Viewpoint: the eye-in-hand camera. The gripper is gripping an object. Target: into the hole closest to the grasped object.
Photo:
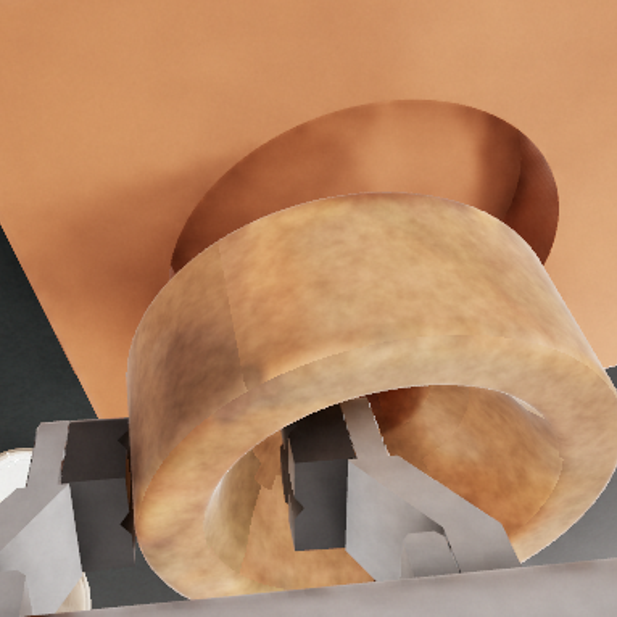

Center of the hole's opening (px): [367, 267]
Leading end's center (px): [340, 355]
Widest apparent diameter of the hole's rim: 404 px
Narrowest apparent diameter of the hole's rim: 271 px
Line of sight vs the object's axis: 51°
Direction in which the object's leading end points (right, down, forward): [-0.16, -0.65, 0.75]
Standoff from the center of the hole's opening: 19.3 mm
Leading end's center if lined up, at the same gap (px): [395, 340]
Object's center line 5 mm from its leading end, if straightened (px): [347, 377]
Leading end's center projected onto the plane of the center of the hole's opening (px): [316, 281]
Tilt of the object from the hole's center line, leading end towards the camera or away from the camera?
Away
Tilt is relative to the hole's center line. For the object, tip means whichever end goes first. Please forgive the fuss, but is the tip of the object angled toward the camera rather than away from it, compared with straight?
No
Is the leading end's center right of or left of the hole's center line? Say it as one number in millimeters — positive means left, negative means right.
10.5
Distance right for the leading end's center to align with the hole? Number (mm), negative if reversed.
10.5
